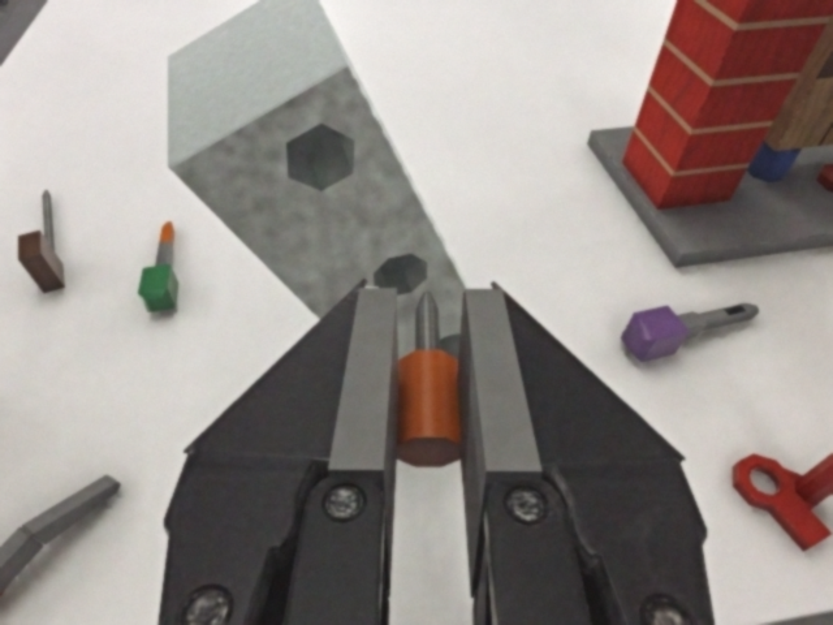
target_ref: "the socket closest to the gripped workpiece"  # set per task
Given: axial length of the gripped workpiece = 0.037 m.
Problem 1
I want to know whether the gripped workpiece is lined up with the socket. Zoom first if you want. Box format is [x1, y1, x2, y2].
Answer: [360, 140, 760, 540]
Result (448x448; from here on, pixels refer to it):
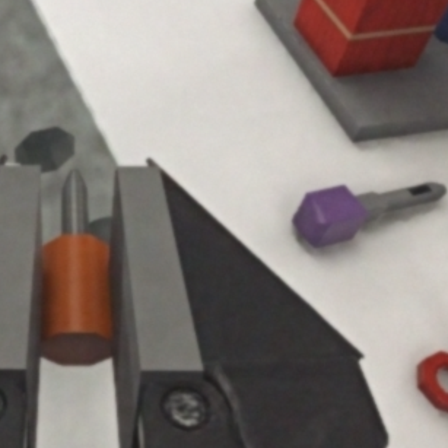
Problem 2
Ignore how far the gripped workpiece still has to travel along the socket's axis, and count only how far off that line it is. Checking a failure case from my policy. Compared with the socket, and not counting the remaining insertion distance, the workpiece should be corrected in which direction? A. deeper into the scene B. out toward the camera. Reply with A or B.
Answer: A
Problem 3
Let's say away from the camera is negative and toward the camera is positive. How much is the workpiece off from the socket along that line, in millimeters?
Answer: +6 mm
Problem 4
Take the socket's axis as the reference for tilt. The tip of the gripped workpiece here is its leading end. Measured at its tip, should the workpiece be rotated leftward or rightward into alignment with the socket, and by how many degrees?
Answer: Leftward, 16°
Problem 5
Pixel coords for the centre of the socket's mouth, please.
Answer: (45, 151)
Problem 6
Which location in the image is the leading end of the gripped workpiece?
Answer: (74, 171)
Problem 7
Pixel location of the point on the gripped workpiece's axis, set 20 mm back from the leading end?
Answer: (75, 258)
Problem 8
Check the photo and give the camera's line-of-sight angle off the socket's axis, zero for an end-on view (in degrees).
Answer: 47
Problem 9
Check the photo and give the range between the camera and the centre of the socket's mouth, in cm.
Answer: 13.1 cm
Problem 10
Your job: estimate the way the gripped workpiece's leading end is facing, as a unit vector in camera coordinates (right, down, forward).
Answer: [0.00, -0.77, 0.64]
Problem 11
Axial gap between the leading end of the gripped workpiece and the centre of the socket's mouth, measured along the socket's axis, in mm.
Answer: 13 mm
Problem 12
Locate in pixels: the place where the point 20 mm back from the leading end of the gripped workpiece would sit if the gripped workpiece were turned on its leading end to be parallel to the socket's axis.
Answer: (109, 252)
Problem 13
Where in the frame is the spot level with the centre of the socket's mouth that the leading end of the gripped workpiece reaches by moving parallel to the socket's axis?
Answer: (55, 126)
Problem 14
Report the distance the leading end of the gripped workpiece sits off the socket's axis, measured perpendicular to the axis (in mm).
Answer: 7
